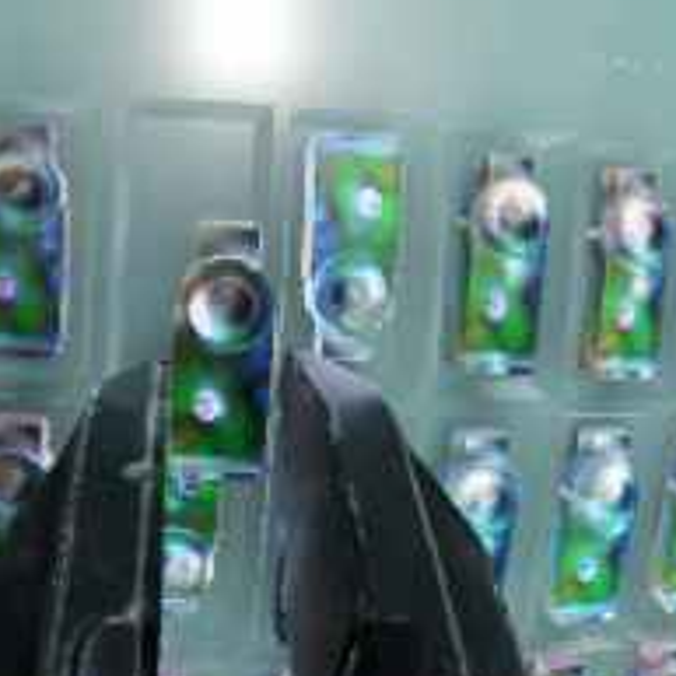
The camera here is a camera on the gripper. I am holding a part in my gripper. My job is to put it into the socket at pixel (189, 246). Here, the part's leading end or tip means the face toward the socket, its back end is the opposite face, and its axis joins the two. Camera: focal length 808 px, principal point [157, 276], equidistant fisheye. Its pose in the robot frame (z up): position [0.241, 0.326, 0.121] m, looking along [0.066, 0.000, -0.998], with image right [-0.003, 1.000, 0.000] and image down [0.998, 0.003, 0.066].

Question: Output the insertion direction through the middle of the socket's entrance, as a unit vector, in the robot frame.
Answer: [0.00, 0.00, -1.00]

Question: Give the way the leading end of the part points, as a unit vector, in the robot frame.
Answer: [-0.08, 0.02, -1.00]

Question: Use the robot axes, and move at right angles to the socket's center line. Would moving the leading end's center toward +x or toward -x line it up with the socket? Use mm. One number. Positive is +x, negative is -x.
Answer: -13
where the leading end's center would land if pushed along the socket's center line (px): [218, 338]
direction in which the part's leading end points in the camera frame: [0.02, -0.15, 0.99]

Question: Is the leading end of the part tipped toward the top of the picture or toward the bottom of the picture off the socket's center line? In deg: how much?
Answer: up, 5°

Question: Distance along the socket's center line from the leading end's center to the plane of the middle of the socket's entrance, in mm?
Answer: Unclear from nearly end-on: roughly 0 to 8 mm. A side view would help.
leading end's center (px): [221, 342]

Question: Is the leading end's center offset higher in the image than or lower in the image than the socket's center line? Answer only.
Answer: lower

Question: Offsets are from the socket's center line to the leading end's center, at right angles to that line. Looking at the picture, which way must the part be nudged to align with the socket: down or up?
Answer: Up
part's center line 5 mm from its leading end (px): [223, 351]
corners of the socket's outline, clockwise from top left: [119, 95], [274, 104], [257, 395], [105, 387]

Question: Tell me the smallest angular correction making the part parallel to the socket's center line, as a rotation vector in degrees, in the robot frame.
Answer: [-1, -5, 0]
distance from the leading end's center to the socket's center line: 13 mm
